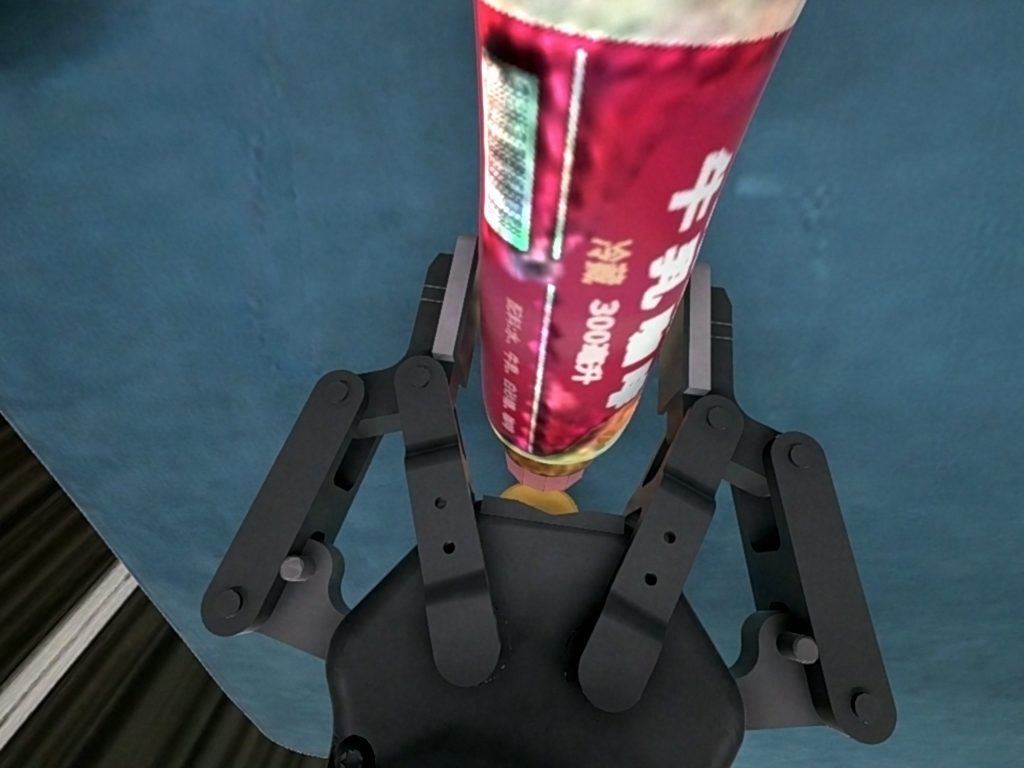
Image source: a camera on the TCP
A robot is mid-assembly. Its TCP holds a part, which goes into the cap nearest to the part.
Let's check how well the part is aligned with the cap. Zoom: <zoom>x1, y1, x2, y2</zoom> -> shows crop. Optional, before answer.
<zoom>200, 150, 730, 680</zoom>
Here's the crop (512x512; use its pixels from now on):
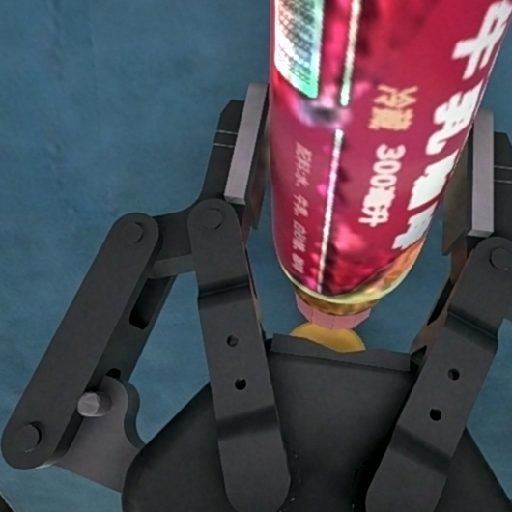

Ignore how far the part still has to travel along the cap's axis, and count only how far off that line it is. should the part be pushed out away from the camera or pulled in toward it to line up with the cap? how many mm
pushed out away from the camera, 3.4 mm

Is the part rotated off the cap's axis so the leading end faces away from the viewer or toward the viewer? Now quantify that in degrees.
15° away

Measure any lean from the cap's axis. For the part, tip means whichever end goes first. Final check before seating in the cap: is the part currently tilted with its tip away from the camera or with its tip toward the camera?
It is tilted with its tip 15° away from the camera.
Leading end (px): (334,295)
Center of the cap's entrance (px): (325,350)
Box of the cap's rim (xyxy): [288, 322, 362, 380]
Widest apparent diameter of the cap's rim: 74 px
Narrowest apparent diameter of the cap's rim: 57 px
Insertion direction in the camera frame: [-0.07, 0.82, 0.57]
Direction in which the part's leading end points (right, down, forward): [-0.05, 0.64, 0.77]
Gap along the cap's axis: 37.5 mm
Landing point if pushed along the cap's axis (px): (325,355)
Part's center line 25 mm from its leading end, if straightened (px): (341,247)
